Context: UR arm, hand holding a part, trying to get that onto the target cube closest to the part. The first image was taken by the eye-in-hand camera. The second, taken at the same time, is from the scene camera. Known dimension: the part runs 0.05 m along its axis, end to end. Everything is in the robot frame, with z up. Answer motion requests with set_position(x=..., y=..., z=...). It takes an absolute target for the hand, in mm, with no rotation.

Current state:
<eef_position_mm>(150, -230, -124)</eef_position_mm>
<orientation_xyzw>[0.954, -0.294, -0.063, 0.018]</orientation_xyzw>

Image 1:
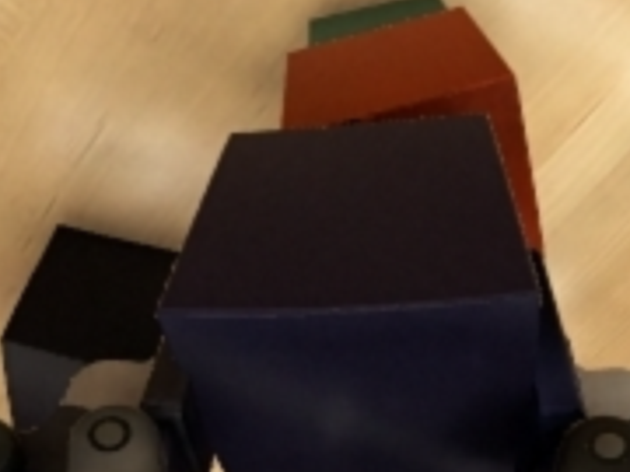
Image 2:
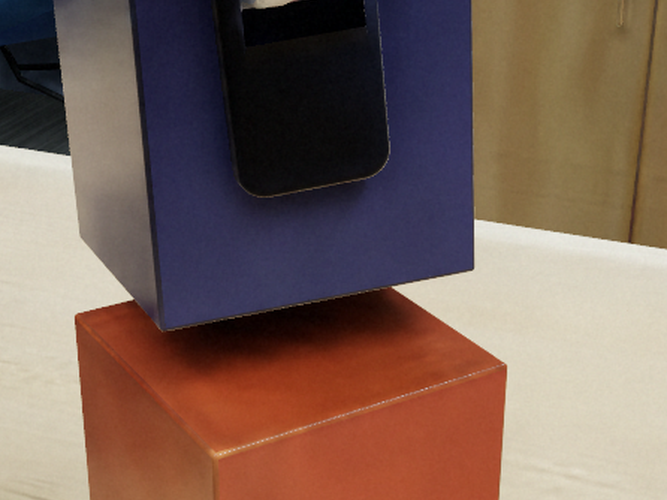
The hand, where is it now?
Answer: (150, -230, -124)
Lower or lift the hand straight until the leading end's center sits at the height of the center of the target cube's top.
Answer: set_position(x=150, y=-230, z=-133)
